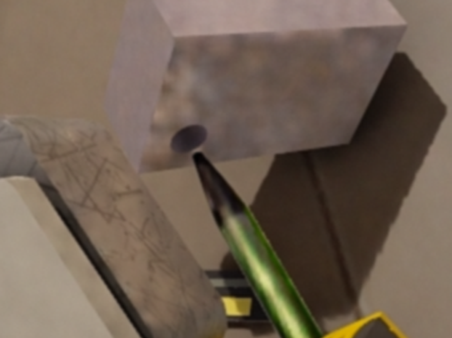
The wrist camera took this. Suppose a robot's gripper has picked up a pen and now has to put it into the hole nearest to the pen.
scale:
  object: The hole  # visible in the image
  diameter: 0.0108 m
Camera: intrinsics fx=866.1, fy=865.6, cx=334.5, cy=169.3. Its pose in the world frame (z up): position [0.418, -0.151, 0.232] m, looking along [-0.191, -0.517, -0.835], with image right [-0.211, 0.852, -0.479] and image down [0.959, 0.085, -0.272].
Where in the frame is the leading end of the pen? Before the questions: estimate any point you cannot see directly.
(195, 151)
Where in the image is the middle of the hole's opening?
(189, 139)
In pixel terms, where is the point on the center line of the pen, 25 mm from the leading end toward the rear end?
(239, 227)
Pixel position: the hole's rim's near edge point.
(183, 128)
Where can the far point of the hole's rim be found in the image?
(194, 149)
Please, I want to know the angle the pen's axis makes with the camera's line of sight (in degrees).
66
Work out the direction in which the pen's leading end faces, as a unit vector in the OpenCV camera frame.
[-0.51, -0.80, 0.31]
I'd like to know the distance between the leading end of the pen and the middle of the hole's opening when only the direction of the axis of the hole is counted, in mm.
4.7
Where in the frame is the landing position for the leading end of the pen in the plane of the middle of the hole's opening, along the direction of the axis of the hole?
(188, 139)
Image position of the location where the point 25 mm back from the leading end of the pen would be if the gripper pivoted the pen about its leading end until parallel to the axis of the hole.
(233, 221)
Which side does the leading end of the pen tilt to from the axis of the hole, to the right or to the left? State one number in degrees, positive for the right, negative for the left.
-1
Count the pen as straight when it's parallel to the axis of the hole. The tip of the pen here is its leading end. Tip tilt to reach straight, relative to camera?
12° away from the camera.
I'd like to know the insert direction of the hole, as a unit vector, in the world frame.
[-0.69, -0.72, 0.00]
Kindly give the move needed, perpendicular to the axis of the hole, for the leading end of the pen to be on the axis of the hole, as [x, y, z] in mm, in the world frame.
[-0.2, 0.2, 0.1]
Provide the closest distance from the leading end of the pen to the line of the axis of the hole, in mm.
0.3
